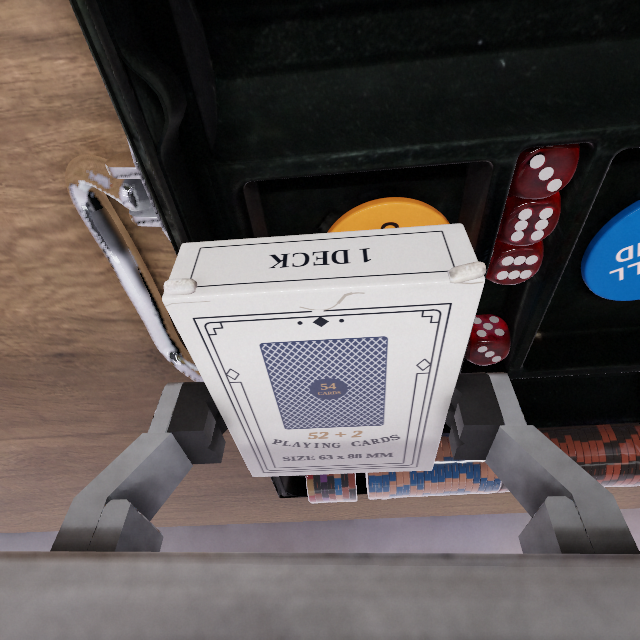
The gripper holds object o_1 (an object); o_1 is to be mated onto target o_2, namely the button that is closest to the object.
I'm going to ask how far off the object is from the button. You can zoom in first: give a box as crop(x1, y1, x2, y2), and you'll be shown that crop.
crop(160, 140, 540, 520)
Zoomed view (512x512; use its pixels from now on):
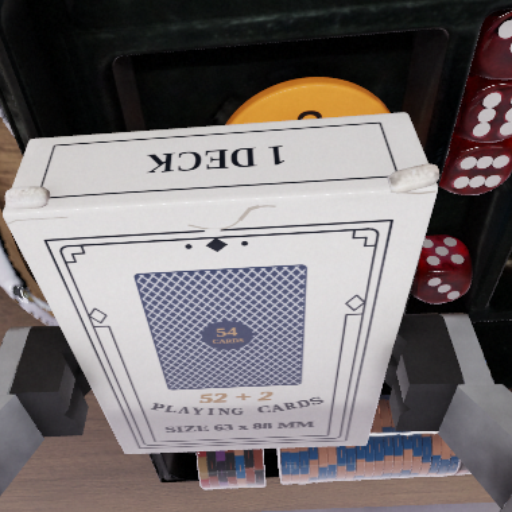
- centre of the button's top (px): (306, 167)
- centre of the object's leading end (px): (231, 288)
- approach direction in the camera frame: [-0.01, -0.72, 0.69]
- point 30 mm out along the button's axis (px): (323, 250)
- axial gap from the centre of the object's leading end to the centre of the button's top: 0.037 m
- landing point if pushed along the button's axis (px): (226, 183)
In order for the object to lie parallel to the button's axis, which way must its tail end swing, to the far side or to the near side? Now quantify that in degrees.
near side, 1°
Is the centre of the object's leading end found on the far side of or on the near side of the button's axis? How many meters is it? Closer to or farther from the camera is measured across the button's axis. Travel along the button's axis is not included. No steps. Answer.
far side, 0.002 m
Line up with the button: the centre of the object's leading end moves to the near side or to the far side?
near side
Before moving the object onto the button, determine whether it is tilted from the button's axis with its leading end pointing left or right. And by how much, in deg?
right, 1°
